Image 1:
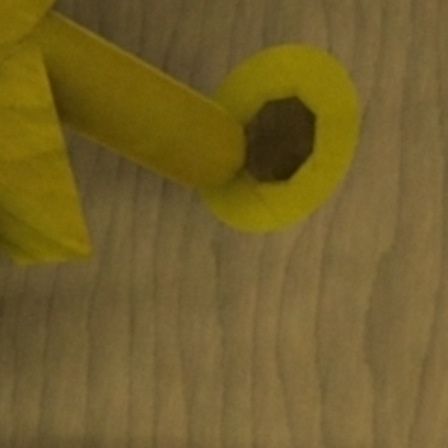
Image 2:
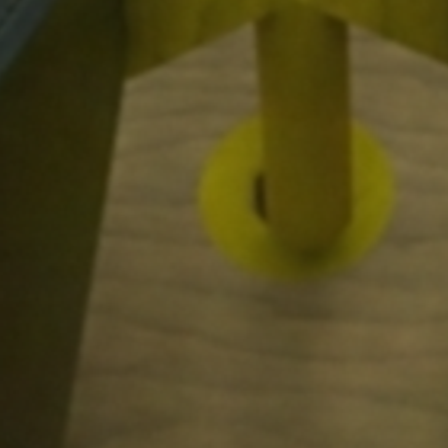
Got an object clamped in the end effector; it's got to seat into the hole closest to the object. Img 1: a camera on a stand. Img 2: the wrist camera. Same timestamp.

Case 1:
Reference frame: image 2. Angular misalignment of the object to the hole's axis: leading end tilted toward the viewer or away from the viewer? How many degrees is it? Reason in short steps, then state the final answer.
If it were straight, the object would be seen about 34° from end-on
It's seen about 37° from end-on
Its rear end leans 37 - 34 = 3° away from the viewer, so its leading end points toward the viewer
Answer: Toward, 3 deg
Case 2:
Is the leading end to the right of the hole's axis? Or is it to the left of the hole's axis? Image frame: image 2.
Right
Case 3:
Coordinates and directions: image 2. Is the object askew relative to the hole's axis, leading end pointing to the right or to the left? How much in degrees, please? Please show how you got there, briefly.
Leading end at (311, 222)
30 mm back along its center line: (302, 38)
If it were straight, that would be at (305, 51)
The difference has a component of 1.8 px to the left
At about 9.26 px/mm, that's 1.8 / 9.26 = 0.2 mm
Its rear end leans asin(0.2 / 30) = 0° that way
Answer: 0 deg
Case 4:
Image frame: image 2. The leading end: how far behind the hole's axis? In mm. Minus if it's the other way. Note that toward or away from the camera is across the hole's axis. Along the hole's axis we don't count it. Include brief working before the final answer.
Image 2: leading end at (311, 222), hole at (296, 188)
Image 1: leading end at (219, 154), hole at (271, 137)
Let g be the gap along the axis, d the offset away from image 2's camera, and s the offset to the right in image 2
s ≈ 1.6 mm
In image 2 it looks -3.7 mm out along the axis: 0.57 g + 0.82 d - 0.01 s = -3.7
In image 1 it looks 4.6 mm out along the axis: 0.65 g - 0.63 d - 0.42 s = 4.6
Solving: g = 2.2 mm, d = -6.1 mm
Answer: -6.1
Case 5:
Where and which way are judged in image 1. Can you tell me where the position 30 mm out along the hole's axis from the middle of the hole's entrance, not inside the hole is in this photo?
(106, 56)
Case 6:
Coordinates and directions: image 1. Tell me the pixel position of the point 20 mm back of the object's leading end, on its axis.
(119, 101)
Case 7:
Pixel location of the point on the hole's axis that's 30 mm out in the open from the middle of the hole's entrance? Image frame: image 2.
(289, 21)
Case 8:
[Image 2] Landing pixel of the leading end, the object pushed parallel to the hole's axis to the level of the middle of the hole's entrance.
(312, 233)
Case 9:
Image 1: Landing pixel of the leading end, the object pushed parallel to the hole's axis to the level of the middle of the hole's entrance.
(230, 159)
